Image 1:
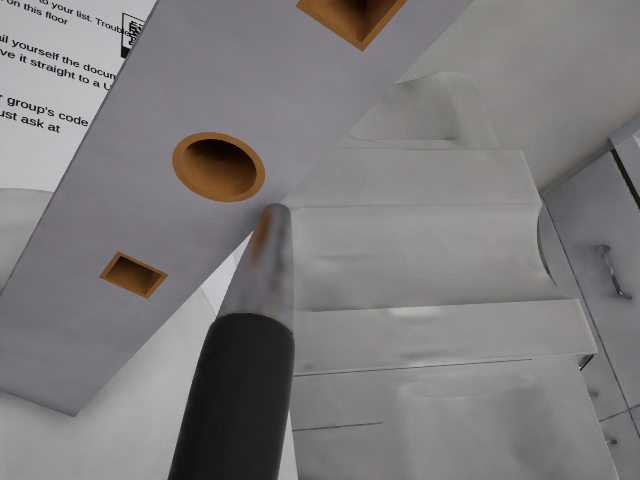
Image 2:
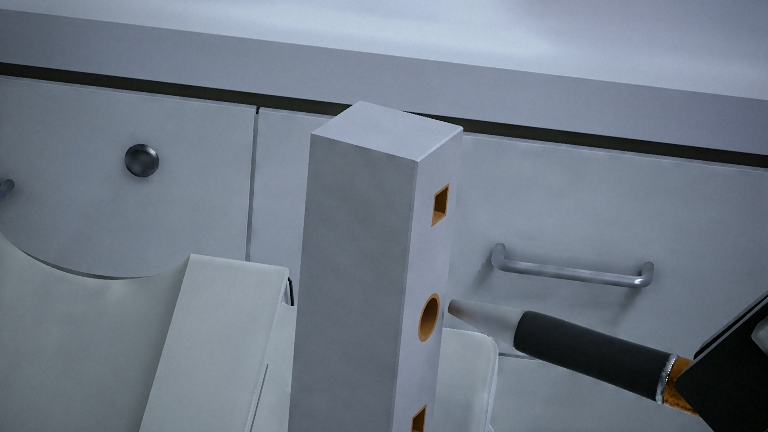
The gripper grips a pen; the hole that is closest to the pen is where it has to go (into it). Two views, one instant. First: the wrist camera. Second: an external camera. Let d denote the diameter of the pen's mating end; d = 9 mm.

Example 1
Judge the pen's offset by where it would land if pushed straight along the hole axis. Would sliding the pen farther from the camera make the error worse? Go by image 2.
Yes

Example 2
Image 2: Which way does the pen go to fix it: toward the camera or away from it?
Toward the camera, 8 mm.

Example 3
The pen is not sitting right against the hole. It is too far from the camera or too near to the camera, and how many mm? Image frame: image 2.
Too far from the camera, by 8 mm.

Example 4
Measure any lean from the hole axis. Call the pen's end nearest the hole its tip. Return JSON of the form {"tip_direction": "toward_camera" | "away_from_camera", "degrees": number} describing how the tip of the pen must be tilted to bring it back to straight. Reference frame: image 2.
{"tip_direction": "away_from_camera", "degrees": 3.6}

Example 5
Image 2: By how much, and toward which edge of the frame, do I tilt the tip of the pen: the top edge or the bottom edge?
2.7° toward the bottom edge

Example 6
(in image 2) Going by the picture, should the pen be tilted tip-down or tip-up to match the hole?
tip-down

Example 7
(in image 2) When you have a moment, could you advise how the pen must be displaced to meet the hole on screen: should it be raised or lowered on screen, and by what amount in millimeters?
Lowered, 4 mm
